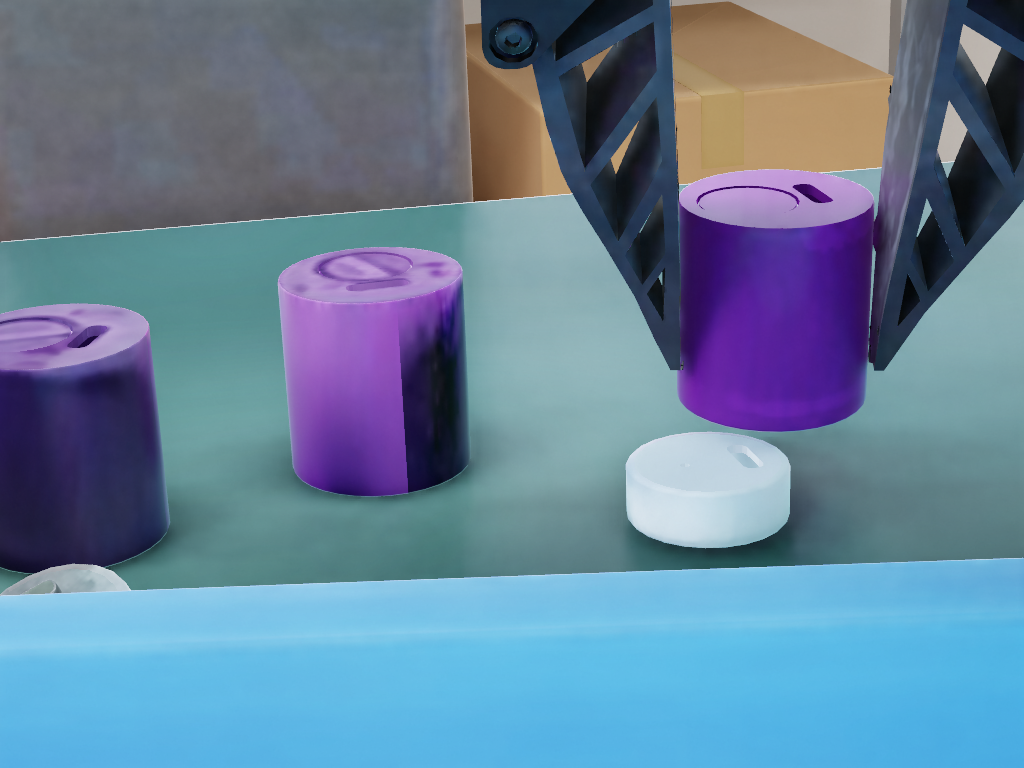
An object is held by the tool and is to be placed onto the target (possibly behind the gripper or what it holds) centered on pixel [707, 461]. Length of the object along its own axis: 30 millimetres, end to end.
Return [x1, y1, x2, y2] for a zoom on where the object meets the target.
[494, 100, 1024, 630]
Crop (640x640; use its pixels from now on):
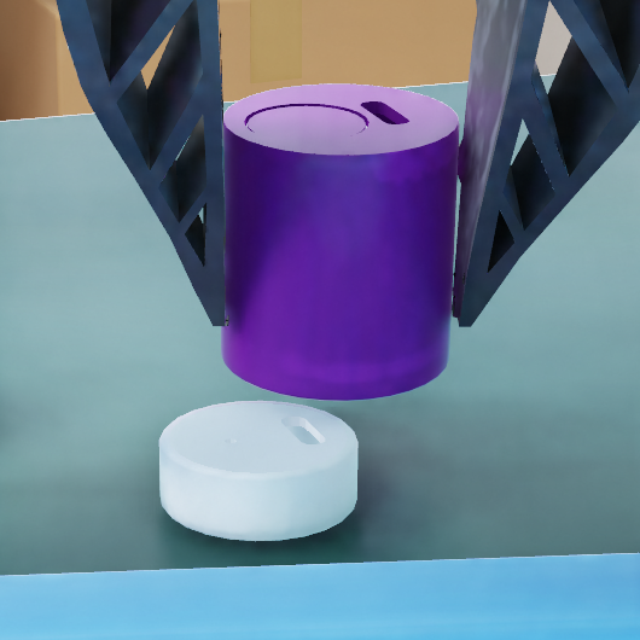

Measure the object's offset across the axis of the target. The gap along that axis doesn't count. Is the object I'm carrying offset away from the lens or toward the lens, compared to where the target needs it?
It's offset away from the lens.

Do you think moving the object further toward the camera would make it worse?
No

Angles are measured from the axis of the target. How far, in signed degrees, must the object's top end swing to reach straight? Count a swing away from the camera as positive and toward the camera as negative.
+1.9°

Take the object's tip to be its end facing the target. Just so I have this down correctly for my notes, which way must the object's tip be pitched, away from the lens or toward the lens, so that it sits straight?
Toward

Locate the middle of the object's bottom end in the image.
(334, 355)

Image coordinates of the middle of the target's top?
(257, 436)

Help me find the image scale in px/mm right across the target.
8.7

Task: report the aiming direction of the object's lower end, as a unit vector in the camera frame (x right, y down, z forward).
[0.03, 0.92, 0.39]

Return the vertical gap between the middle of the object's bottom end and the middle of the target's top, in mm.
4.2 mm

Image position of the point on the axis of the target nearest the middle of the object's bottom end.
(257, 403)

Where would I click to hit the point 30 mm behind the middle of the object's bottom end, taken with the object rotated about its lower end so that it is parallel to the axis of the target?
(336, 115)
